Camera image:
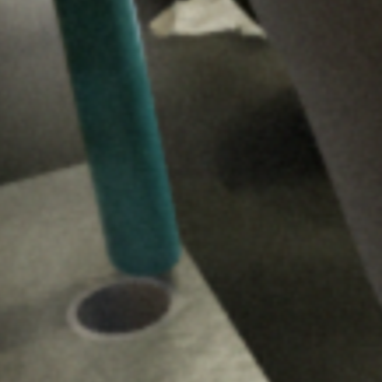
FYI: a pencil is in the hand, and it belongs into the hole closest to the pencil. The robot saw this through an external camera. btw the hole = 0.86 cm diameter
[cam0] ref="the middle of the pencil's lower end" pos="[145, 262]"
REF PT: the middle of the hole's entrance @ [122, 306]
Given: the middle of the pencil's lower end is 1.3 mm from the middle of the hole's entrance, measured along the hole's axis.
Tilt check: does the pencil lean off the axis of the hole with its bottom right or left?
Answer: left
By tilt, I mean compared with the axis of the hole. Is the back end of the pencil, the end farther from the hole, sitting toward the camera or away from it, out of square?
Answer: Toward the camera
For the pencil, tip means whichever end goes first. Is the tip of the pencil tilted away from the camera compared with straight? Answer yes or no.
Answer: yes
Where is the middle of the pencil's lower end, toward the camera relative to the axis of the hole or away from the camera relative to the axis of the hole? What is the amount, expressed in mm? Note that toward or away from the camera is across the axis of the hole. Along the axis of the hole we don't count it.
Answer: away, 5 mm
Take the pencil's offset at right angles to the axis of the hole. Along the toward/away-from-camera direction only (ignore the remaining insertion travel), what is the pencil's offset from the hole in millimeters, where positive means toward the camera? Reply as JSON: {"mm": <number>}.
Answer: {"mm": -5}
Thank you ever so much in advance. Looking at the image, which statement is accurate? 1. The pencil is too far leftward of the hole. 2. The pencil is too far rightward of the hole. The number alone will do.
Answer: 2
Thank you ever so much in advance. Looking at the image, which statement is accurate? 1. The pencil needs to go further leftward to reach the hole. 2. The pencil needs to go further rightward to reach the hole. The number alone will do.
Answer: 1
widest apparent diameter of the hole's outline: 96 px
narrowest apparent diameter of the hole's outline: 50 px
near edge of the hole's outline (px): [129, 332]
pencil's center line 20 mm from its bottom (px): [105, 65]
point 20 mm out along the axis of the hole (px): [59, 100]
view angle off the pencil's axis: 60°
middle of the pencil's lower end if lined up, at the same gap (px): [118, 293]
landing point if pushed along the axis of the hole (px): [149, 275]
